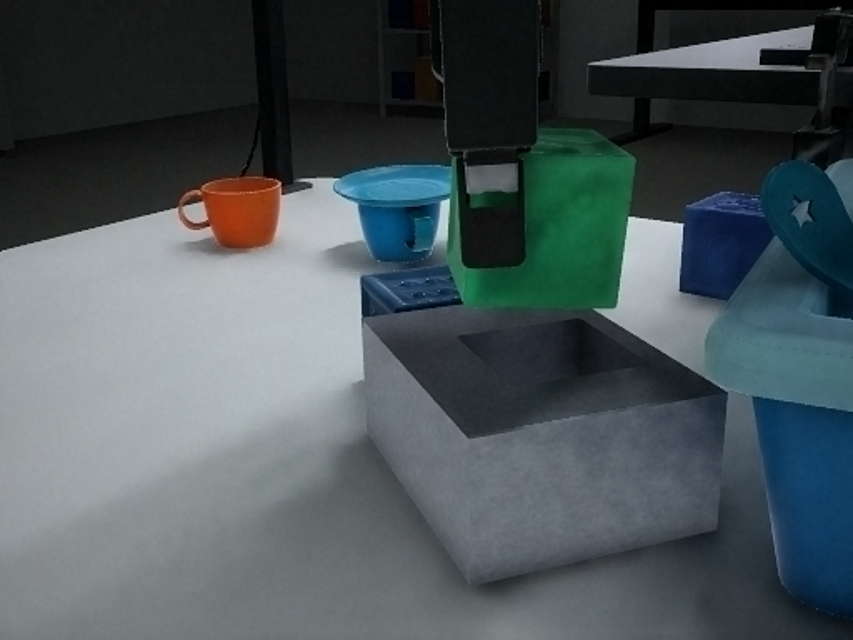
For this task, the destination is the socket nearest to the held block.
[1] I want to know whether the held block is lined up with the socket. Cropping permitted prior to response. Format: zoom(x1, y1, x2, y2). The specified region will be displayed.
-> zoom(330, 0, 800, 470)
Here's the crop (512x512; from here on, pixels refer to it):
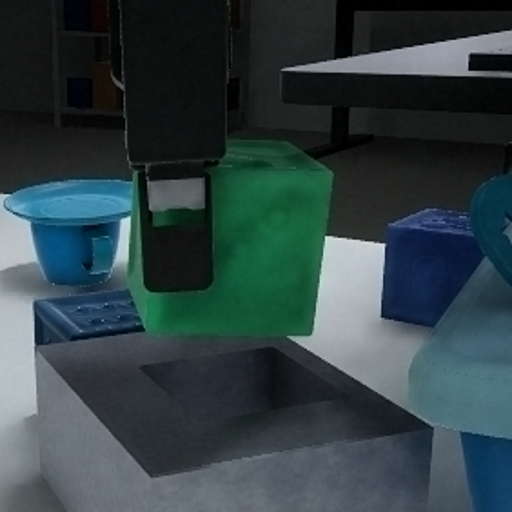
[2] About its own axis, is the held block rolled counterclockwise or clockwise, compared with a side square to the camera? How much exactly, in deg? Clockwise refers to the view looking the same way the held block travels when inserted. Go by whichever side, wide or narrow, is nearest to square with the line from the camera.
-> Counterclockwise, 12°
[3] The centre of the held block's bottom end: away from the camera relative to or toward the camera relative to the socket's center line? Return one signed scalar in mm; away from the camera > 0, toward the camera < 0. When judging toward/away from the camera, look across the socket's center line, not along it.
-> -1.2
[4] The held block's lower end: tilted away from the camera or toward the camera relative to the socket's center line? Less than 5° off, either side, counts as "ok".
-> ok
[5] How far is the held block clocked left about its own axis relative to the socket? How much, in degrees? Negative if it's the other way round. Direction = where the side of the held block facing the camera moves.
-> 14
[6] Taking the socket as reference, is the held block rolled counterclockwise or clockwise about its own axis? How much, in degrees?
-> Clockwise, 14°
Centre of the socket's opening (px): (239, 380)
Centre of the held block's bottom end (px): (214, 310)
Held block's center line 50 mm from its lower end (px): (227, 162)
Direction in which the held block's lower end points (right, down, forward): [-0.05, 0.94, 0.35]
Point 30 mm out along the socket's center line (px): (240, 297)
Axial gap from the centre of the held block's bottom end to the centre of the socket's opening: 26.0 mm
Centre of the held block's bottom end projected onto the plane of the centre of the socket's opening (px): (213, 381)
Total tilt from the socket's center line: 4°
